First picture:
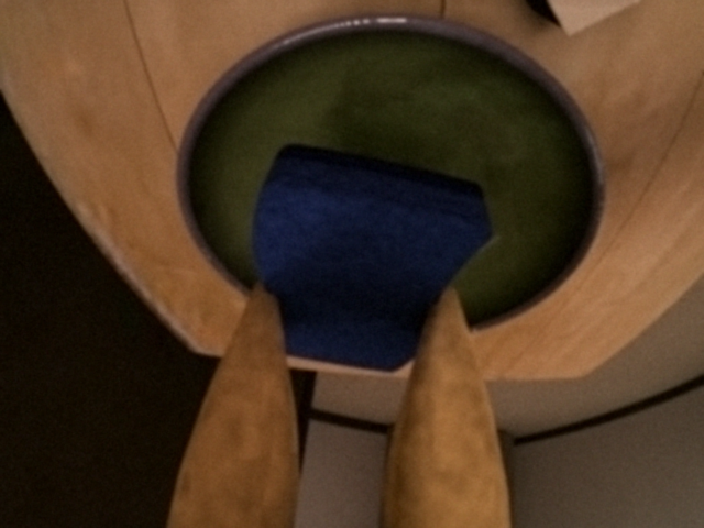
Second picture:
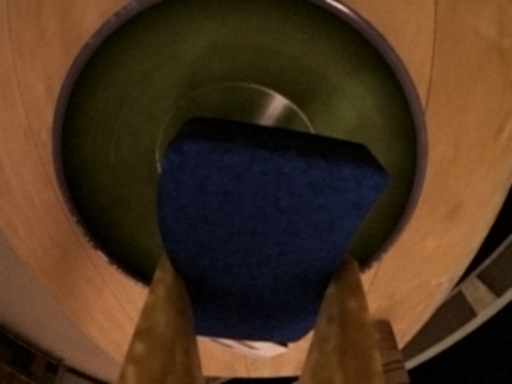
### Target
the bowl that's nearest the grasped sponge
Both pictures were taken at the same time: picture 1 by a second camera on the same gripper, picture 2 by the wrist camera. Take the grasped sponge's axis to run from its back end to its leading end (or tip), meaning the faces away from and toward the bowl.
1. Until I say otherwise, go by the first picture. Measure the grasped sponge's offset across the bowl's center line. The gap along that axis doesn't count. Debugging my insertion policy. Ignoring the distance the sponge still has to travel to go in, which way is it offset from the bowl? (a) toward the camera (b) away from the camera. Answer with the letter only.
a

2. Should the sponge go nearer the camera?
No

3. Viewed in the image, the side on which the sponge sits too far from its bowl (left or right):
Left
